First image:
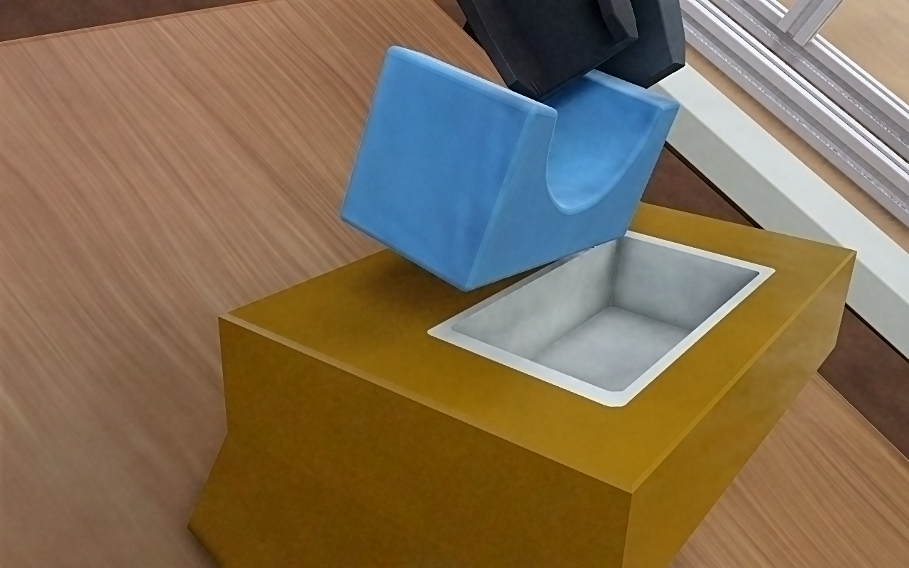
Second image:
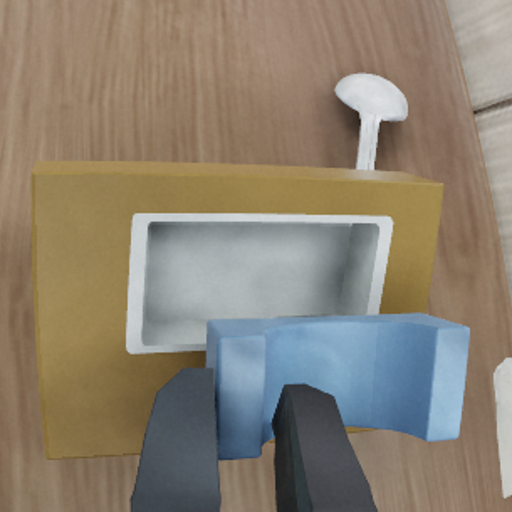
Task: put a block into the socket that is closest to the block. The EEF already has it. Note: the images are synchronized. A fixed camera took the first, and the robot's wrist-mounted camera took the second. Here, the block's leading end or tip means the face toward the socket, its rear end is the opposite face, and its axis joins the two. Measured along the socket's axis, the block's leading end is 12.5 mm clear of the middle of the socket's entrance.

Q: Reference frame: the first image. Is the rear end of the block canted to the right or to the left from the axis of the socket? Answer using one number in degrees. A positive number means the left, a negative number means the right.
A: -13

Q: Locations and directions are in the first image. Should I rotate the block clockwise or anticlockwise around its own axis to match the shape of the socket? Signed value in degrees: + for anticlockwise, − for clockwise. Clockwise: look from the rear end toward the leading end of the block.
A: -1
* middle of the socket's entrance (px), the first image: x=618, y=297
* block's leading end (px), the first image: x=496, y=230
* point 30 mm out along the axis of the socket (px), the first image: x=636, y=148
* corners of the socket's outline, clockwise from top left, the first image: x=443, y=330, x=617, y=234, x=763, y=270, x=619, y=394
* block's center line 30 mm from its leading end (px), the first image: x=544, y=78
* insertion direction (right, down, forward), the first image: [-0.03, 0.92, 0.39]
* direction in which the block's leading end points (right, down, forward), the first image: [-0.26, 0.88, 0.39]
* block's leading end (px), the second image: x=316, y=367
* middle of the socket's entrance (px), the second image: x=264, y=282
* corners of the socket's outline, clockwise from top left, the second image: x=143, y=221, x=380, y=223, x=366, y=334, x=141, y=346
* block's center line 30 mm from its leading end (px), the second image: x=350, y=397
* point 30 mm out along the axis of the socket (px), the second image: x=303, y=321
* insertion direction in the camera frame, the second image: [-0.32, -0.28, 0.90]
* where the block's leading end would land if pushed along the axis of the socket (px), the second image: x=301, y=350
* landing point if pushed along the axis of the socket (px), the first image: x=493, y=289
